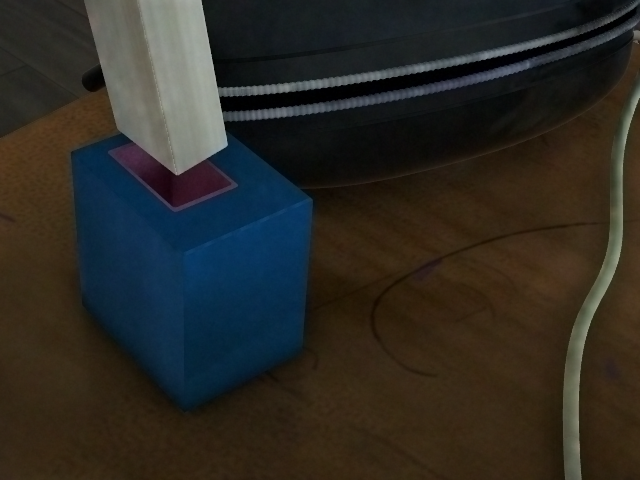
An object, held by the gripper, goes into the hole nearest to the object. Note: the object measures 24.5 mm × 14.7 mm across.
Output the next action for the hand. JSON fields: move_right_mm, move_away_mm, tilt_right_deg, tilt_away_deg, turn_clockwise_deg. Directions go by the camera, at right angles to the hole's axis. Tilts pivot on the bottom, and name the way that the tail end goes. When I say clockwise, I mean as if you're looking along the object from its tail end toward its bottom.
{"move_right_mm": -0.1, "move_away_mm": -0.1, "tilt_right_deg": 9, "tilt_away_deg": 4, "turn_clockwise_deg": 1}

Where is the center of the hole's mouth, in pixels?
(172, 168)

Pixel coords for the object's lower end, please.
(172, 138)

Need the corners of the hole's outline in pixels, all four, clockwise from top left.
(112, 153), (170, 131), (232, 184), (174, 208)

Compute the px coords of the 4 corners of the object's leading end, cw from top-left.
(116, 129), (167, 101), (229, 146), (177, 177)

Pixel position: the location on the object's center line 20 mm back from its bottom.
(156, 67)

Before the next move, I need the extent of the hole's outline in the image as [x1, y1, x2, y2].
[112, 131, 232, 208]

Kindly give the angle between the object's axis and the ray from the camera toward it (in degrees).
52

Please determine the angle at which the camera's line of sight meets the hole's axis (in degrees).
54

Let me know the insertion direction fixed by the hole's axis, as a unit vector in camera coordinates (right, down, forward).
[-0.06, 0.78, 0.62]

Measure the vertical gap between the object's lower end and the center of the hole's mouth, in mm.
8.6

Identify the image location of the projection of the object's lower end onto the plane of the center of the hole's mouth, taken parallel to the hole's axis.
(172, 168)

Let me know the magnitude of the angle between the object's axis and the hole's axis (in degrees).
10
